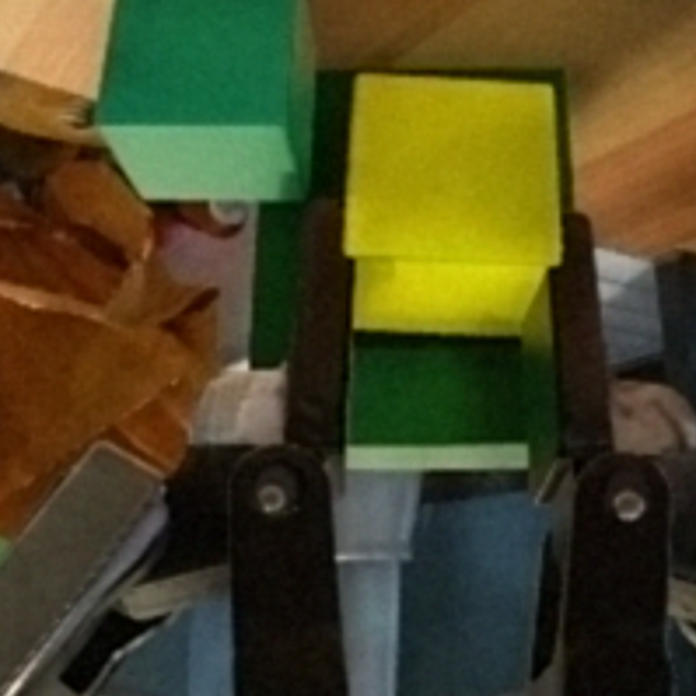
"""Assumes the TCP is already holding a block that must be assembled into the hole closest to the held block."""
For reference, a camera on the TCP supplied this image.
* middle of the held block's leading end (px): (436,250)
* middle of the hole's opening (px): (437,260)
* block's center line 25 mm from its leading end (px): (451,178)
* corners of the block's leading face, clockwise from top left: (350,166), (522,175), (527,337), (341,329)
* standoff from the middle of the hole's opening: 7 mm
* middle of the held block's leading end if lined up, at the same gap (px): (438,246)
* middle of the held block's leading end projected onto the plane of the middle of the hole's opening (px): (435,263)
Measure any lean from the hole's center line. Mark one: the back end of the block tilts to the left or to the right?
right
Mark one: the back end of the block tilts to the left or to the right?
right
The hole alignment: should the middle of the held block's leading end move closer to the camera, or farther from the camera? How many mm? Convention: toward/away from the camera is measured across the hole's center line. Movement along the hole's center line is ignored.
farther, 1 mm
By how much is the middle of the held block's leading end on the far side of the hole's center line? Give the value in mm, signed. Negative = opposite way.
-1
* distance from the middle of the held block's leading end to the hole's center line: 1 mm
